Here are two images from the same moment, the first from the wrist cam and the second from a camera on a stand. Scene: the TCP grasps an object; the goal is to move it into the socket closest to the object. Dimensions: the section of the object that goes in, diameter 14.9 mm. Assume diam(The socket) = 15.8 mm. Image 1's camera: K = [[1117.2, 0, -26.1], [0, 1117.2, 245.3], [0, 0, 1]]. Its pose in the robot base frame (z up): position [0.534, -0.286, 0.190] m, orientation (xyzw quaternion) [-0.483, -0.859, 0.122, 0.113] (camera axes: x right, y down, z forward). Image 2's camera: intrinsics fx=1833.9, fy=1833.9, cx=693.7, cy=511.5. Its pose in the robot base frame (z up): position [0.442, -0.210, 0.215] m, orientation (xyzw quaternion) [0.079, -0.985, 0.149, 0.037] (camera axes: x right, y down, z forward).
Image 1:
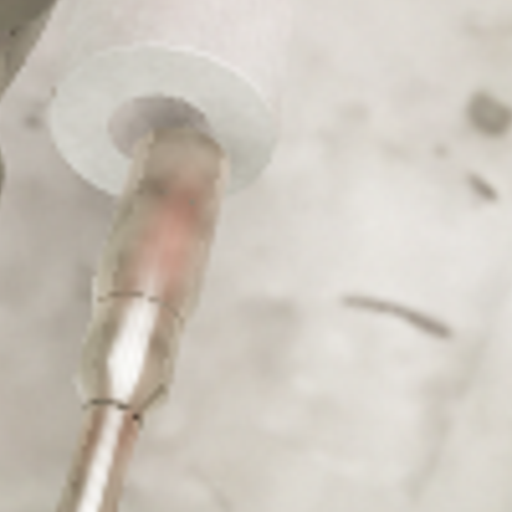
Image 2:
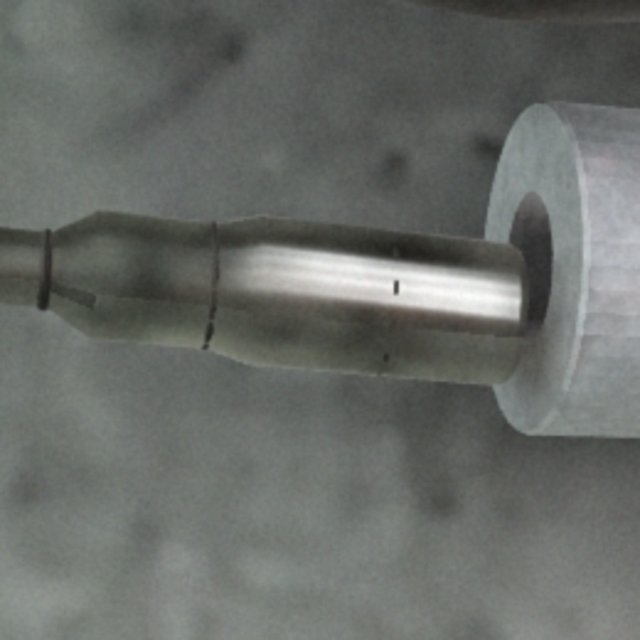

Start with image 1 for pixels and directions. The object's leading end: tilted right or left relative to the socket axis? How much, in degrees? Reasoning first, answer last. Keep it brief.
Leading end at (182, 158)
50 mm back along its center line: (104, 448)
If it were straight, that would be at (130, 452)
The difference has a component of 26.2 px left
At about 8.13 px/mm, that's 26.2 / 8.13 = 3.2 mm
Its back end leans asin(3.2 / 50) = 4° that way, so its leading end points right
Answer: Right, 4°

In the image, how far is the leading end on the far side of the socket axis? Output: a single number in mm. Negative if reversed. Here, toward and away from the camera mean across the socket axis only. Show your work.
Image 1: leading end at (182, 158), socket at (159, 133)
Image 2: leading end at (510, 315), socket at (528, 269)
Let g be the gap along the axis, d the offset away from image 1's camera, and s the offset to the right in image 1
s ≈ 3.9 mm
In image 1 it looks 3.1 mm out along the axis: 0.72 g + 0.69 d - 0.01 s = 3.1
In image 2 it looks 1.6 mm out along the axis: 0.95 g + 0.25 d - 0.17 s = 1.6
Solving: g = 1.6 mm, d = 2.8 mm
Answer: 2.8

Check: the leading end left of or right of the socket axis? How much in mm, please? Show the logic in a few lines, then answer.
Leading end at (182, 158), socket at (159, 133)
Gap along the axis ≈ 1.7 mm
Pushed straight in, it lands at (183, 150)
Its miss has a component of 26.5 px right
Scale that way ≈ 6.73 px/mm
Offset = 26.5 / 6.73 = 3.9 mm
Answer: Right, 3.9 mm

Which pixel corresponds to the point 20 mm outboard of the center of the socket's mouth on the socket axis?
(139, 235)

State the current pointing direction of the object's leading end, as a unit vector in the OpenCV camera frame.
[0.30, -0.77, 0.56]

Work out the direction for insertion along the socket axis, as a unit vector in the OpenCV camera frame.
[0.24, -0.78, 0.58]

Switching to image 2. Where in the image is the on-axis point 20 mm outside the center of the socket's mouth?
(335, 257)

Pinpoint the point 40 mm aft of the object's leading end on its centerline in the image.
(105, 275)

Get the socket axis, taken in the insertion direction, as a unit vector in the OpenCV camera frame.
[0.92, 0.01, 0.39]

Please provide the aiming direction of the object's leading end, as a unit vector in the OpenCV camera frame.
[0.93, 0.06, 0.35]

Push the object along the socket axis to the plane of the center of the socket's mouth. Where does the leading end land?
(525, 316)

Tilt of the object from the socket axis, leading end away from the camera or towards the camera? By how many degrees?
Towards, 3°

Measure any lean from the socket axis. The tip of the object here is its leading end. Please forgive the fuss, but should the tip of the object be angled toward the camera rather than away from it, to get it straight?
No
